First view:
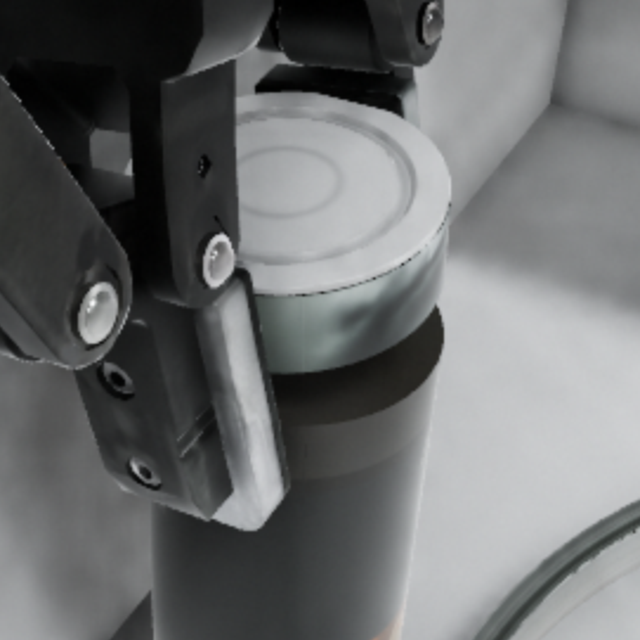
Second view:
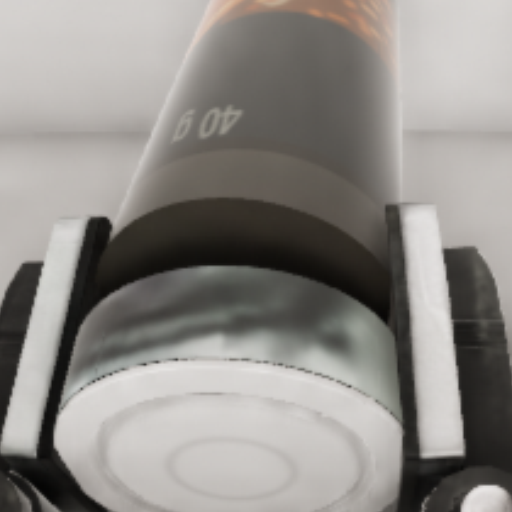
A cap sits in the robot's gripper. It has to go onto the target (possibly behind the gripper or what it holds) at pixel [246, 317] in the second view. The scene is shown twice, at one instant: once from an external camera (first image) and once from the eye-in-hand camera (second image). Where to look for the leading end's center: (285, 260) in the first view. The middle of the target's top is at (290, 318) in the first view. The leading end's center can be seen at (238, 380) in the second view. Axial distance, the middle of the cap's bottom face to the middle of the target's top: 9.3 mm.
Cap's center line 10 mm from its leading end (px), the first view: (283, 198)
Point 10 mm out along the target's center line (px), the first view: (293, 257)
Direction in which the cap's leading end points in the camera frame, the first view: [0.08, 0.79, 0.61]
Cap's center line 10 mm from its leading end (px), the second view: (232, 450)
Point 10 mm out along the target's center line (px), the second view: (234, 379)
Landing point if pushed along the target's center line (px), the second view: (249, 322)
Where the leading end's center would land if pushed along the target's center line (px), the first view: (283, 317)
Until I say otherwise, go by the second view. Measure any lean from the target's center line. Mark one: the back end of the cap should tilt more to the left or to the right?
left
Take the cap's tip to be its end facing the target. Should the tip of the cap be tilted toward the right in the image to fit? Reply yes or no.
yes
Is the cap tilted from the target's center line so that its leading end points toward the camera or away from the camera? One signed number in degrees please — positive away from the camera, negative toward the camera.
-0.1
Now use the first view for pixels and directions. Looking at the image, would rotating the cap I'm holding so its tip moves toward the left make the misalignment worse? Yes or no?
No
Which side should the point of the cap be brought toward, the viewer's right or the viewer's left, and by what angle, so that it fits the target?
The viewer's left, 3.4°
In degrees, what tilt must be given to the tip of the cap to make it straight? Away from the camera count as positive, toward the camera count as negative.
-3.8°
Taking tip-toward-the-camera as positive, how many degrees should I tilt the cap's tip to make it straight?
3.8 degrees
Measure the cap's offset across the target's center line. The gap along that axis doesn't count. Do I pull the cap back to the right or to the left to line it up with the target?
right
